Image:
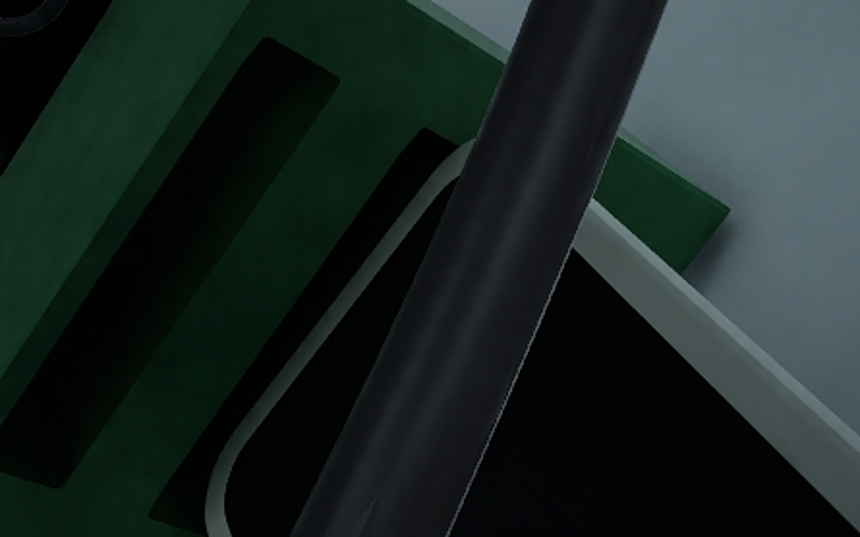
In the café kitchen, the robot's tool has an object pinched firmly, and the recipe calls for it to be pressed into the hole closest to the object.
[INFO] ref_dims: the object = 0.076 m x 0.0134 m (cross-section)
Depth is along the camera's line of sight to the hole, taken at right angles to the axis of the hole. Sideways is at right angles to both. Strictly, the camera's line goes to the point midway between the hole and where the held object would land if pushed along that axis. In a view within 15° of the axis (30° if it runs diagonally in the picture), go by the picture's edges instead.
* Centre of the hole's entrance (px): [312, 343]
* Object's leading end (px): [360, 320]
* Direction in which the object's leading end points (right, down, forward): [-0.27, -0.39, 0.88]
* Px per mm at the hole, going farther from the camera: 4.9
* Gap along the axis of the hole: 1.0 mm
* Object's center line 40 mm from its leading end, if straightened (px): [476, 485]
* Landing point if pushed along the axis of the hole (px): [357, 316]

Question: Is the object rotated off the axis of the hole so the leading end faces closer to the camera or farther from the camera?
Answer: Farther

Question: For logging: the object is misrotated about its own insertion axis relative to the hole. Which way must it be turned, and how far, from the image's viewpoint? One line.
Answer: counterclockwise 2 degrees

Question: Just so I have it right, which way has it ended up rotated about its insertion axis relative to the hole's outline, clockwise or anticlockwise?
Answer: Clockwise

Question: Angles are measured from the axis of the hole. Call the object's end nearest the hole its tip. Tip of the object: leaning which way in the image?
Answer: Right

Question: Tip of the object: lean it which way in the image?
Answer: Left
